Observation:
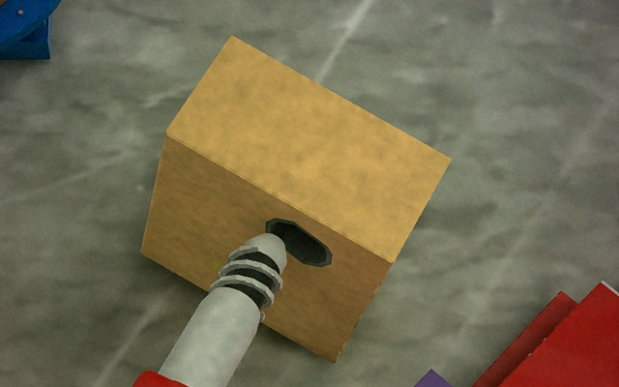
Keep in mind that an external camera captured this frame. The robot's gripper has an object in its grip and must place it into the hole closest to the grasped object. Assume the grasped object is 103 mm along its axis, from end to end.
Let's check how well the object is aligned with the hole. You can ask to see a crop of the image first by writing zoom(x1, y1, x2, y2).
zoom(90, 67, 410, 387)
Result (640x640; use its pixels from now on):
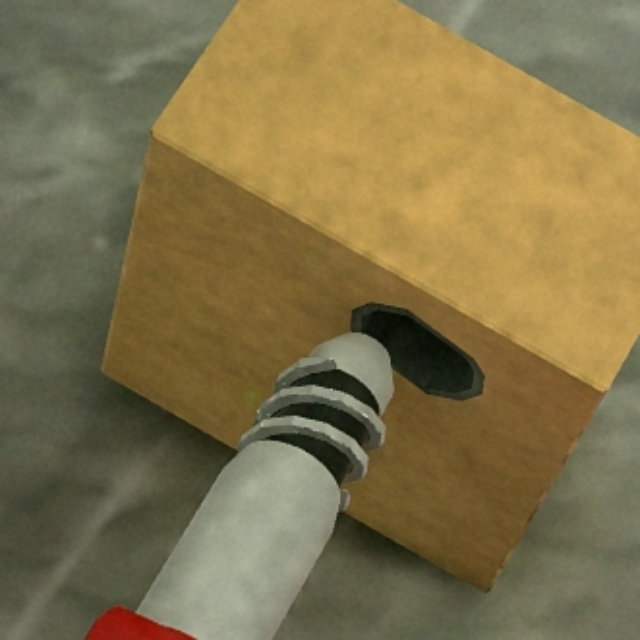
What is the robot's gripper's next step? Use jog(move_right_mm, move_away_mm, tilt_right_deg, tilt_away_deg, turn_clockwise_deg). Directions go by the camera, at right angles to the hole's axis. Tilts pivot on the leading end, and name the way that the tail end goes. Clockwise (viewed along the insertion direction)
jog(5.3, 1.8, -1, 12, 0)
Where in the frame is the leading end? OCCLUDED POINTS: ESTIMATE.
(365, 351)
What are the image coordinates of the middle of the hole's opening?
(416, 352)
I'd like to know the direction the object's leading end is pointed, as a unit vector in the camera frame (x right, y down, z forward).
[0.39, -0.67, 0.63]
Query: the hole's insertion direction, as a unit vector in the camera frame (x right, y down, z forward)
[0.46, -0.76, 0.46]
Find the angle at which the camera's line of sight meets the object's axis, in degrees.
53°
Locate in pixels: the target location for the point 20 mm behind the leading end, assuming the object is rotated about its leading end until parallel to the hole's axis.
(283, 484)
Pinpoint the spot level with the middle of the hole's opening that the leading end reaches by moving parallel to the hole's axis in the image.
(382, 323)
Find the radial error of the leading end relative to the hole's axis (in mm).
5.6 mm
